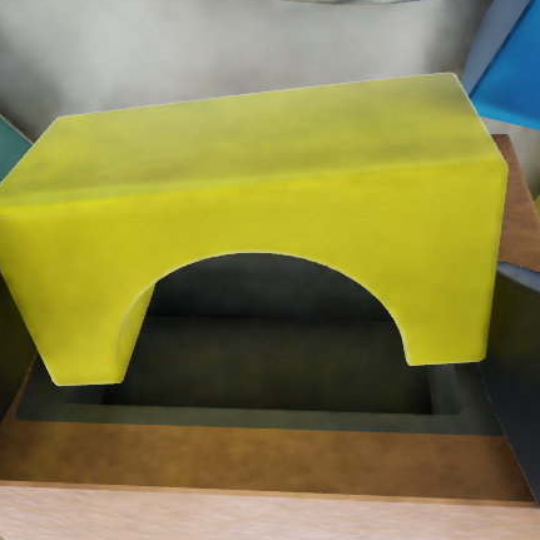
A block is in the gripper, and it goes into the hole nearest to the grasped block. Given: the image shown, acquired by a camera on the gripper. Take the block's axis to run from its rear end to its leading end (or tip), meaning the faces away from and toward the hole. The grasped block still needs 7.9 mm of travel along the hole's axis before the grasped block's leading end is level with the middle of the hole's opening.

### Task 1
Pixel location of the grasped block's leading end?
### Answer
(266, 310)
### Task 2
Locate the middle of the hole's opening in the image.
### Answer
(263, 327)
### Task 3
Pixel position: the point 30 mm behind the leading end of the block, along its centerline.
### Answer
(237, 133)
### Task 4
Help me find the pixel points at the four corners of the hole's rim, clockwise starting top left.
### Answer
(104, 257), (435, 263), (465, 416), (59, 403)
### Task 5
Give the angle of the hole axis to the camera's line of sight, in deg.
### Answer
36°
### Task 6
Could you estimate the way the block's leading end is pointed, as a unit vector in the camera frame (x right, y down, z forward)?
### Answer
[0.13, 0.80, 0.58]
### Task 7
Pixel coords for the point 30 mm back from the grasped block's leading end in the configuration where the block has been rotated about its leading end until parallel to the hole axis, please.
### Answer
(260, 157)
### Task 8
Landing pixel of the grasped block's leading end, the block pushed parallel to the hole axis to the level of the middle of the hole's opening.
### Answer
(268, 339)
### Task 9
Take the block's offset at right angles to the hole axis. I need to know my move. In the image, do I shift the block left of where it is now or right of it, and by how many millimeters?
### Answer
Left of it, 1 mm
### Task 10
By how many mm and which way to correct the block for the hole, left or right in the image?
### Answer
1 mm left
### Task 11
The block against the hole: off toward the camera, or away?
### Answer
toward the camera
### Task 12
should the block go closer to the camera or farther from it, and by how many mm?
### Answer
farther from the camera, 3 mm
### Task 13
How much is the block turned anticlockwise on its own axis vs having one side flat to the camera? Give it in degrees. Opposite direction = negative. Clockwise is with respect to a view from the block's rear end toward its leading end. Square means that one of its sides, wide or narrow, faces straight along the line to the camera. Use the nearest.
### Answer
-9
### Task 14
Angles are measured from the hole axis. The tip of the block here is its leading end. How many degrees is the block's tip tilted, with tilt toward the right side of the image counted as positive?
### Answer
5°
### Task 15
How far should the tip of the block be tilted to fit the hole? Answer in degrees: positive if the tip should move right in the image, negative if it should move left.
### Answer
-5°
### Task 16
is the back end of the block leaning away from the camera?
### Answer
yes
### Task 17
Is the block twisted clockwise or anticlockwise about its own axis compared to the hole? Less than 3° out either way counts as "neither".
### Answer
neither
